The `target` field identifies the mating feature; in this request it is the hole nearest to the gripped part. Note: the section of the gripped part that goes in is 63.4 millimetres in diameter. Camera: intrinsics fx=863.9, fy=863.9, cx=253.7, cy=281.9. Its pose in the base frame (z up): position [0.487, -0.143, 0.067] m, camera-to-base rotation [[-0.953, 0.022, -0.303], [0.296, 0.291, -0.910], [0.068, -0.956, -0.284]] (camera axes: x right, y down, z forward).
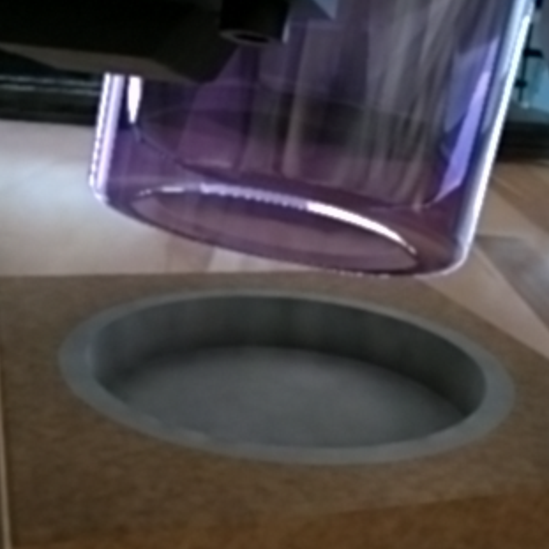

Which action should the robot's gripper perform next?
Swing the gripped part's top 7 degrees to the left and 24 degrees toward the viewer, pivoting on its lower end. Shift the gripped part 3.6 mm to the right and 6.3 mm toward the viewer. Then slide it straight in.

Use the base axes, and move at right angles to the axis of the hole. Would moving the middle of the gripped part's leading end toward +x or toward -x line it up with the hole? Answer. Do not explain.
-x

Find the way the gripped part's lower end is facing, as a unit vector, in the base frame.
[0.25, 0.34, -0.91]

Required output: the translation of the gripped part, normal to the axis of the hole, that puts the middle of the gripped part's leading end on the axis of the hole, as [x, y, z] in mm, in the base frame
[-1.2, 7.1, 0.0]

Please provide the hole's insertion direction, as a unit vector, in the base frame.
[0.00, 0.00, -1.00]

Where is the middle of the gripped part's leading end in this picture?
[273, 234]

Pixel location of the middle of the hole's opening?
[285, 355]

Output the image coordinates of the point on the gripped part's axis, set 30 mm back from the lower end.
[309, 62]

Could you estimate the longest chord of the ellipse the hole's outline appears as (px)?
401 px

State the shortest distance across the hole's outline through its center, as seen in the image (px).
148 px

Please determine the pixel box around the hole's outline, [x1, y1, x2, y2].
[87, 295, 486, 448]

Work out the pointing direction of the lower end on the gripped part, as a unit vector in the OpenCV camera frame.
[-0.20, 0.97, -0.13]

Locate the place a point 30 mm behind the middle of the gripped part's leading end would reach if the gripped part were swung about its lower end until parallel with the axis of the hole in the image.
[288, 45]

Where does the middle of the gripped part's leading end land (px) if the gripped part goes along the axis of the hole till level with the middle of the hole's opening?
[265, 340]
